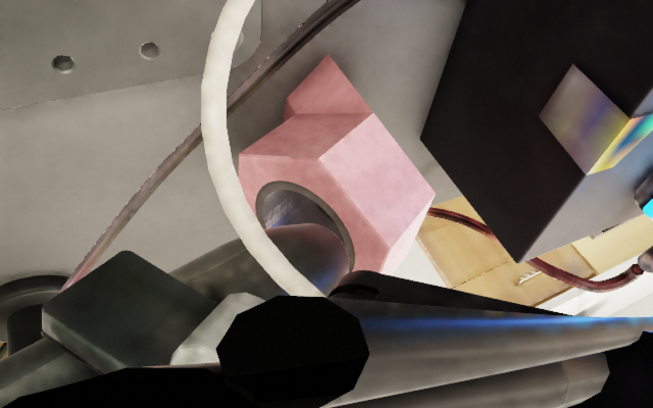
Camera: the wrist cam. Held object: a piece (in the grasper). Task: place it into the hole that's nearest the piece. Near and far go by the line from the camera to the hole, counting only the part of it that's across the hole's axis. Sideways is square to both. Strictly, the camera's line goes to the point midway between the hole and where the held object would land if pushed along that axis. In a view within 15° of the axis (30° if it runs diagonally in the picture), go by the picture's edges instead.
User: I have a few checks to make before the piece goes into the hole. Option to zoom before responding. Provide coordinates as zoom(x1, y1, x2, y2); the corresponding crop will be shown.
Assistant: zoom(220, 78, 550, 408)
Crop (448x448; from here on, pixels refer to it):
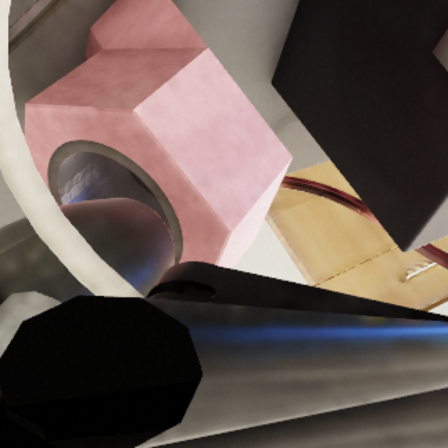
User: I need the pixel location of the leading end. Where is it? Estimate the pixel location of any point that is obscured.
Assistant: (134,241)
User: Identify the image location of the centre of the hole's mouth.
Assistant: (111,212)
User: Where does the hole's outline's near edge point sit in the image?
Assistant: (141,180)
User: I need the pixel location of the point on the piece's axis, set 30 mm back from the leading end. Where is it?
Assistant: (64,294)
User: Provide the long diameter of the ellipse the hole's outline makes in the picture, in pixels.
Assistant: 141 px
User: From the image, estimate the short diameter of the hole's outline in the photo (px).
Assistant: 80 px
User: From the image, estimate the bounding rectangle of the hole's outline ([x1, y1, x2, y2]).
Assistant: [57, 151, 170, 267]
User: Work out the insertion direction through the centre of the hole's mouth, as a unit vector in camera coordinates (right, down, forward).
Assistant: [0.56, -0.54, 0.63]
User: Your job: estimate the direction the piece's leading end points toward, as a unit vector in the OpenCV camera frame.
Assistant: [0.51, -0.30, 0.81]
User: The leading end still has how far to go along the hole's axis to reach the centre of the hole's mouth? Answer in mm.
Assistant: 13.8 mm
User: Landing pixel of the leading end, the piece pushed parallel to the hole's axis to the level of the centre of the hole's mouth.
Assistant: (164,211)
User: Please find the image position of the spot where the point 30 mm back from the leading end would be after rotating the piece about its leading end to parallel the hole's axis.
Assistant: (59,320)
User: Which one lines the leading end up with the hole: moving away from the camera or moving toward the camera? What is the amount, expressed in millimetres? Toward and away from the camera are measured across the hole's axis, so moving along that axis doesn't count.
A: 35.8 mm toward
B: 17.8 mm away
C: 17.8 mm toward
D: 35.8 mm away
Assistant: B
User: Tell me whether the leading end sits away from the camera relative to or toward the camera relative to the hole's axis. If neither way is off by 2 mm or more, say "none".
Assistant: Toward
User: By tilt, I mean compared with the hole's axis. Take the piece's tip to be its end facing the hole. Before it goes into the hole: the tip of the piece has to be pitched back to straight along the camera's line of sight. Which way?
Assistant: Toward the lens
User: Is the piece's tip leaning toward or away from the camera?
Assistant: It's leaning away from the camera.
